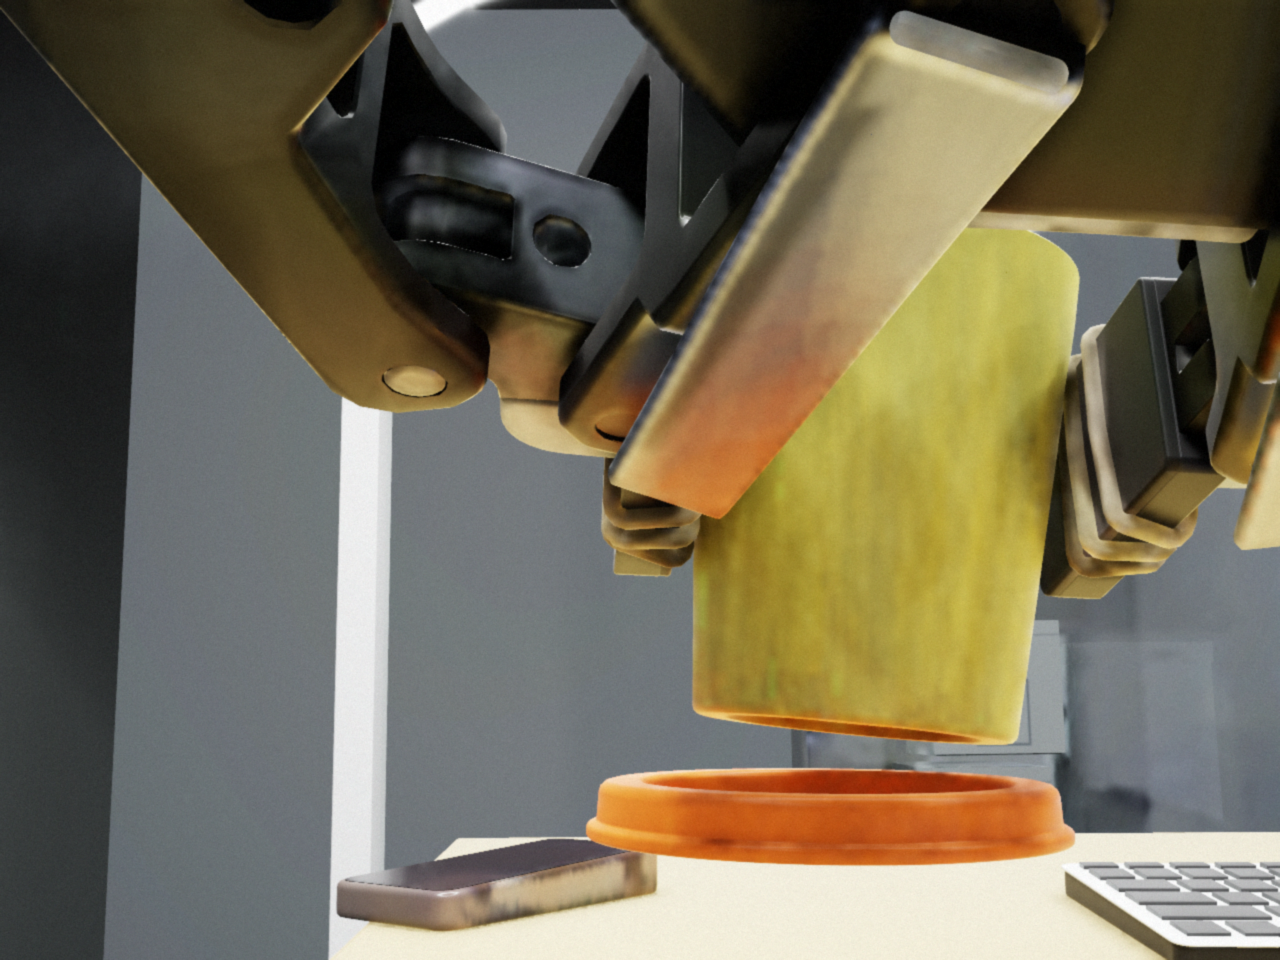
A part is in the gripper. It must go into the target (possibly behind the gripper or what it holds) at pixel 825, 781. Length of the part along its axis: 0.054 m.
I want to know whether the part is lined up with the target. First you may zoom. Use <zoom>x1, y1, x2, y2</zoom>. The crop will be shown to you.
<zoom>470, 180, 1210, 920</zoom>
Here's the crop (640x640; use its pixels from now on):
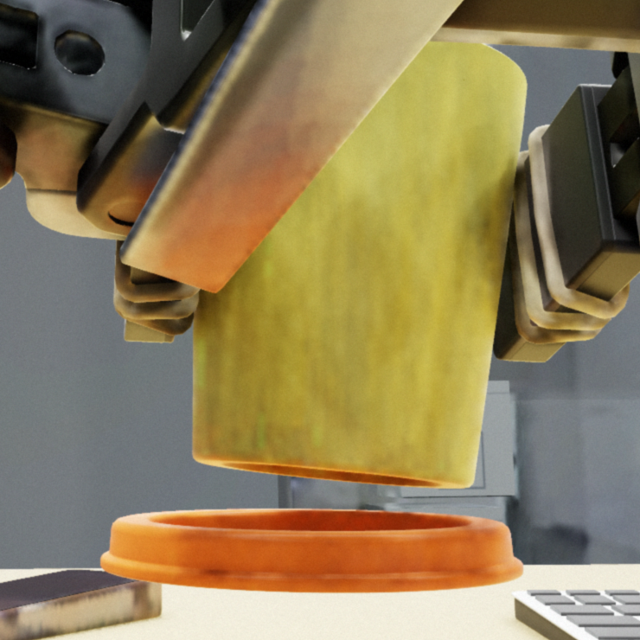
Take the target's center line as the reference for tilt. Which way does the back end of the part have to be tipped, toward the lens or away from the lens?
Toward the lens
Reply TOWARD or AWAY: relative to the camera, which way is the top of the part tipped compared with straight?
AWAY
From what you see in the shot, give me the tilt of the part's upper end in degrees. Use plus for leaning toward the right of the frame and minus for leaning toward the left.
6°
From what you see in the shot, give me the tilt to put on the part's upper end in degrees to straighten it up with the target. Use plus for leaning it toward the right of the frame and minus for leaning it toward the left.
-6°
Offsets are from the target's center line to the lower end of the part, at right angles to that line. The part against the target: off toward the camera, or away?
away
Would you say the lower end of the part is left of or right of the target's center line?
right
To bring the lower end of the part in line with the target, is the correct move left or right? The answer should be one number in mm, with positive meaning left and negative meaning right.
3
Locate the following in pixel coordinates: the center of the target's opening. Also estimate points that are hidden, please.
(307, 520)
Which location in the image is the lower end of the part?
(330, 475)
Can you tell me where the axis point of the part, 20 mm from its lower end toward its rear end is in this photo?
(340, 324)
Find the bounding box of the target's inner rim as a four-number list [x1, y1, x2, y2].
[154, 511, 467, 532]
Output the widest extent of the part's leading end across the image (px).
284 px
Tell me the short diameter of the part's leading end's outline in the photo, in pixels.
12 px
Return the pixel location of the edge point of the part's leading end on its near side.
(332, 468)
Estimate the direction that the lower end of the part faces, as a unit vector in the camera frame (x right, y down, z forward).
[-0.10, 0.97, -0.20]
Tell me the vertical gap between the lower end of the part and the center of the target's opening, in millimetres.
6 mm
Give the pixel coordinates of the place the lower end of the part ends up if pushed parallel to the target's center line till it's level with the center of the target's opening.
(331, 518)
